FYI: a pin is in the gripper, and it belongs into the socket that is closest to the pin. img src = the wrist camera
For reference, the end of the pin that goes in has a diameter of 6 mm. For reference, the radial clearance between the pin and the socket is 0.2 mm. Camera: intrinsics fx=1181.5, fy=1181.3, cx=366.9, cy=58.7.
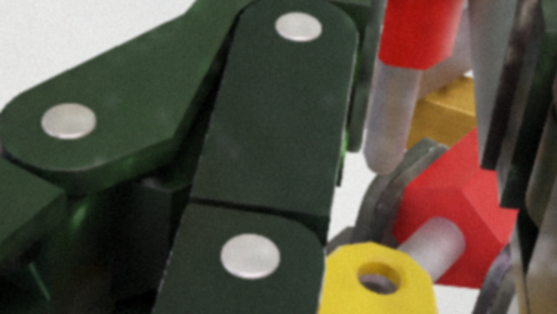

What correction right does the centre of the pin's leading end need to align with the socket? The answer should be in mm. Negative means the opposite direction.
4.8

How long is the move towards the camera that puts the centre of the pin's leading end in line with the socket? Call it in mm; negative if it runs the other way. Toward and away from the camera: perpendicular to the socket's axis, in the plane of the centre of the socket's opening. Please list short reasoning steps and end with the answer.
Leading end at (380, 163), socket at (380, 275)
Gap along the axis ≈ 8.4 mm
Pushed straight in, it lands at (367, 206)
Its miss has a component of 61.5 px away from the camera
Scale that way ≈ 4.35 px/mm
Offset = 61.5 / 4.35 = 14.1 mm
Final answer: 14.1

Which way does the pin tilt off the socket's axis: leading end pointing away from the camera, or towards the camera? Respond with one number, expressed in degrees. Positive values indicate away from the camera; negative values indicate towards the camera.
14

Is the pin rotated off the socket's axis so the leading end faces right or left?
right
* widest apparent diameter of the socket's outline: 46 px
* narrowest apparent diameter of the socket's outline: 30 px
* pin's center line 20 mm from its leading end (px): (400, 69)
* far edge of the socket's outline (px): (384, 261)
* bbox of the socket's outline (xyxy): [357, 259, 402, 291]
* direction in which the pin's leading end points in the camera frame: [-0.12, 0.70, 0.70]
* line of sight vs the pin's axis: 41°
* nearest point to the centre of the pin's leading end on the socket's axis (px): (394, 230)
